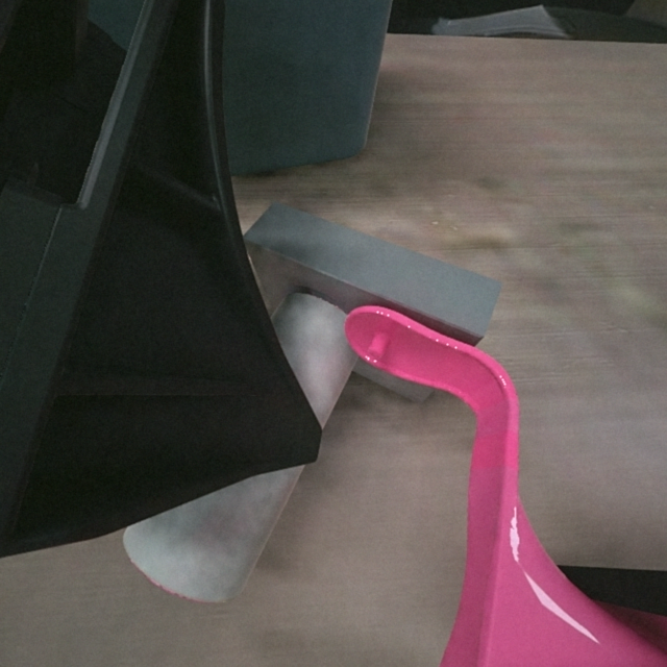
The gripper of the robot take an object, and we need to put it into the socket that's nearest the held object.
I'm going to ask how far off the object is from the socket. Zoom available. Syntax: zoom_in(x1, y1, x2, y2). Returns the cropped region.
zoom_in(40, 230, 450, 640)
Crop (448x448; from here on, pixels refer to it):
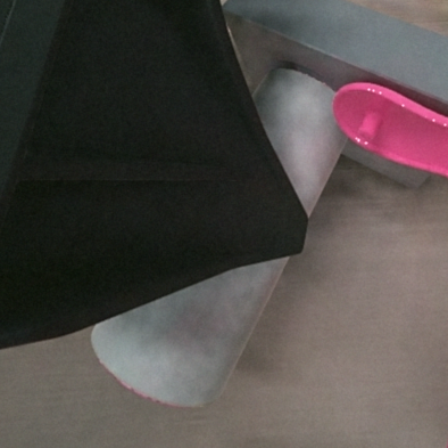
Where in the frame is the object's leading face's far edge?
(300, 115)
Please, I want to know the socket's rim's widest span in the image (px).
106 px
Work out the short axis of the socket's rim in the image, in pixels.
43 px
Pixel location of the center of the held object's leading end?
(310, 100)
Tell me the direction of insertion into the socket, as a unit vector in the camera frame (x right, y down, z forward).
[0.48, -0.79, 0.39]
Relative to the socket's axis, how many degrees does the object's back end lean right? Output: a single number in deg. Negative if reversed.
2
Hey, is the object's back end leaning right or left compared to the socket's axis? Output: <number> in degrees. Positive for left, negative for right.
-2
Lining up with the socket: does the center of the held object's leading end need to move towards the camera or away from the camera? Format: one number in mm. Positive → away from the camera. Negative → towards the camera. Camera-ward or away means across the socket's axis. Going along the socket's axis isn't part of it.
2
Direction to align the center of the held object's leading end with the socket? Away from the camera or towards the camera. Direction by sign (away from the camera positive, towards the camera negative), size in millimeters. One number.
2
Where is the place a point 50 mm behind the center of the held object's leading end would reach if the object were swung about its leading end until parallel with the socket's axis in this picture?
(243, 205)
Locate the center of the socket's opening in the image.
(308, 97)
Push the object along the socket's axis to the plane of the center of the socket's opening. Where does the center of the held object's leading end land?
(312, 97)
